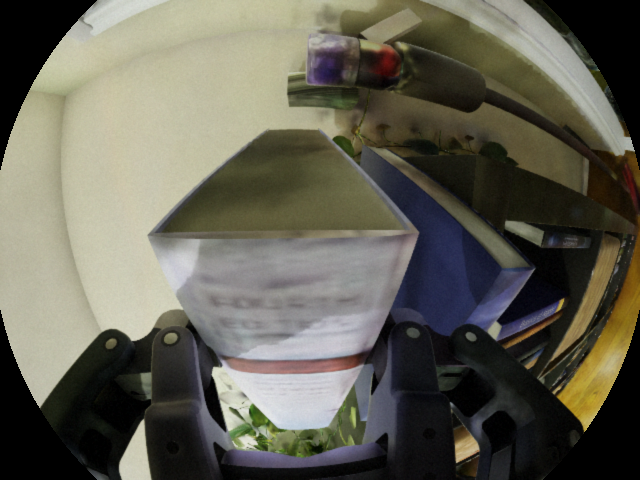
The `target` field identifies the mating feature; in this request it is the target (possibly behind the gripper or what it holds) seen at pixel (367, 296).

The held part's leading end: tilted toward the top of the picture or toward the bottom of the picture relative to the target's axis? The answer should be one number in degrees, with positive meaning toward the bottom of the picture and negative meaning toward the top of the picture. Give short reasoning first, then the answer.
Leading end at (324, 284)
50 mm back along its center line: (265, 285)
If it were straight, that would be at (265, 284)
The difference has a component of 0.7 px toward the bottom of the picture
At about 1.19 px/mm, that's 0.7 / 1.19 = 0.6 mm
Its tail end leans asin(0.6 / 50) = 1° that way, so its leading end points toward the top of the picture
So: -1
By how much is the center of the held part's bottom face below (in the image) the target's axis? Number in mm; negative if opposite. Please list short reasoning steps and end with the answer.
Leading end at (324, 284), target at (367, 296)
Gap along the axis ≈ 46.6 mm
Pushed straight on, it lands at (377, 281)
Its miss has a component of 13.9 px toward the top of the picture
Scale that way ≈ 1.06 px/mm
Offset = 13.9 / 1.06 = 13.1 mm
So: -13.1
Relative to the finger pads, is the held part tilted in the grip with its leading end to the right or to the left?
Right
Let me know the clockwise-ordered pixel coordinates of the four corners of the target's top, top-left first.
(362, 140), (501, 272), (360, 421), (339, 299)
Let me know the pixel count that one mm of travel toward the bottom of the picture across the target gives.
1.0
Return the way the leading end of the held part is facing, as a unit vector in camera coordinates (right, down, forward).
[0.99, -0.02, 0.10]
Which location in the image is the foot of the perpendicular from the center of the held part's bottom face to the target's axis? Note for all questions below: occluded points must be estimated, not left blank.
(321, 298)
